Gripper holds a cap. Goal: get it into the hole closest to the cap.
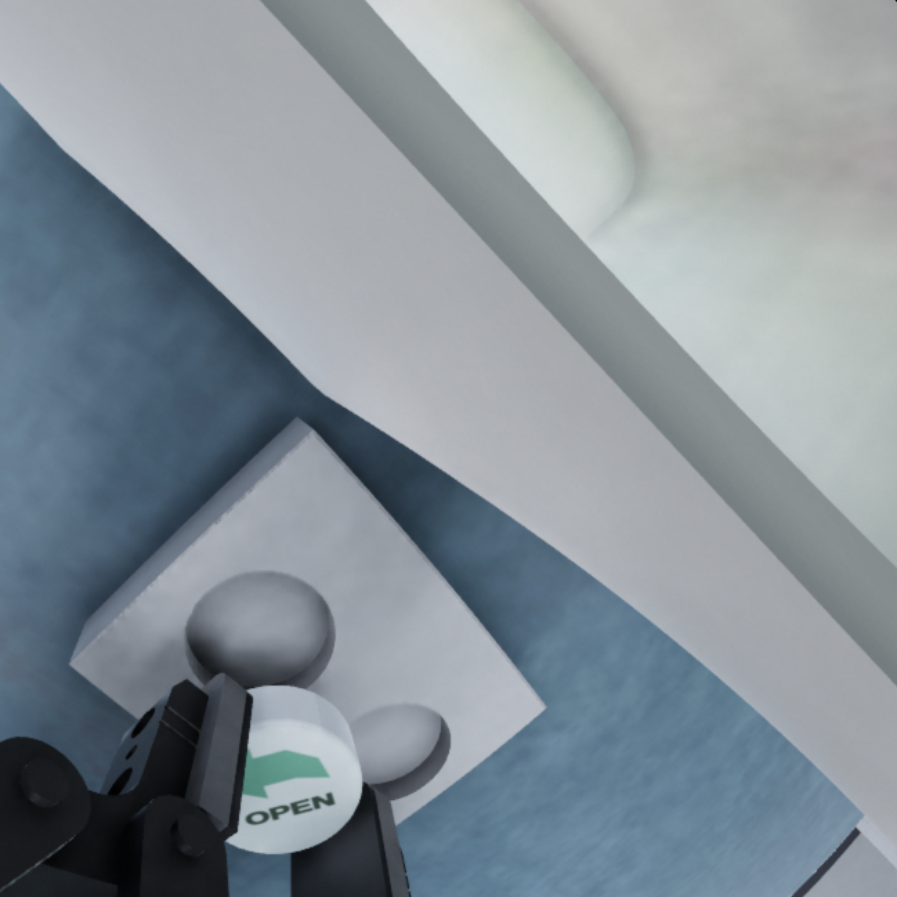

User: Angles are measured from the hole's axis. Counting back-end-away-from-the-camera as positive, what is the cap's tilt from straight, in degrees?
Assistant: -6 degrees
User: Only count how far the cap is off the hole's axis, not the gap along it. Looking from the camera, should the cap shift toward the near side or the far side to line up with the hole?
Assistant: Near side
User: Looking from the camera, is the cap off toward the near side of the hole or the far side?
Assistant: Far side
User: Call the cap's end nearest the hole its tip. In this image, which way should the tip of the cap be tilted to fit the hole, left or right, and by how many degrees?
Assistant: Left, 2 degrees
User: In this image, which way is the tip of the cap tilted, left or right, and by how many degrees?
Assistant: Right, 2 degrees
